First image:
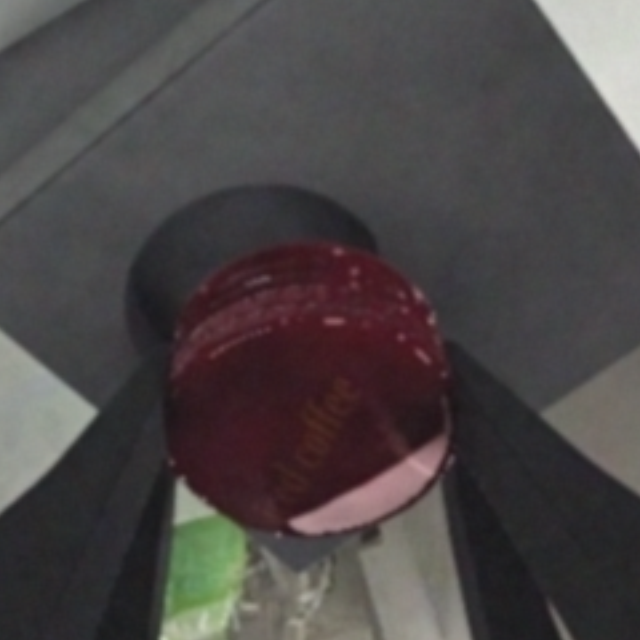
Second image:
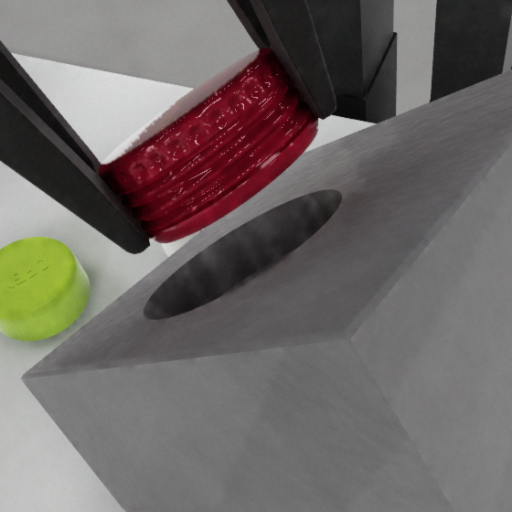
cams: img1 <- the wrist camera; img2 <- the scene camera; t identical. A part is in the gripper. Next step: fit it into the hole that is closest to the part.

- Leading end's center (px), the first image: (305, 345)
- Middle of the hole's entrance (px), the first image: (259, 305)
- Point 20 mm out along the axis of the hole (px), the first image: (269, 392)
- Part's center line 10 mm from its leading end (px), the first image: (308, 397)
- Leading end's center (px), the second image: (237, 182)
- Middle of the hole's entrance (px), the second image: (241, 250)
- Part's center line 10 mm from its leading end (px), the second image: (204, 138)
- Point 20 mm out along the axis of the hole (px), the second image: (184, 159)
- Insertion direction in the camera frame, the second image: [0.49, 0.82, 0.29]
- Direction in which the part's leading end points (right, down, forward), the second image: [0.54, 0.76, 0.35]
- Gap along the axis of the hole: 11.4 mm
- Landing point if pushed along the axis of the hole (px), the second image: (268, 233)
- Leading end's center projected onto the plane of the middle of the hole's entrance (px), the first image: (296, 300)

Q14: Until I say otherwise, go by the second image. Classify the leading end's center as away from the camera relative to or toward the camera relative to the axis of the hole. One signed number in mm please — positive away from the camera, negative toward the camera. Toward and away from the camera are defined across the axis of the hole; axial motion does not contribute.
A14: 0.5

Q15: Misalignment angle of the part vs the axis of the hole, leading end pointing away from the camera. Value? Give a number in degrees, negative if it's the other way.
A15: 3

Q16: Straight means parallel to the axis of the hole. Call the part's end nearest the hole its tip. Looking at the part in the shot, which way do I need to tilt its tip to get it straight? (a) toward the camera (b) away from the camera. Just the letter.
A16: a
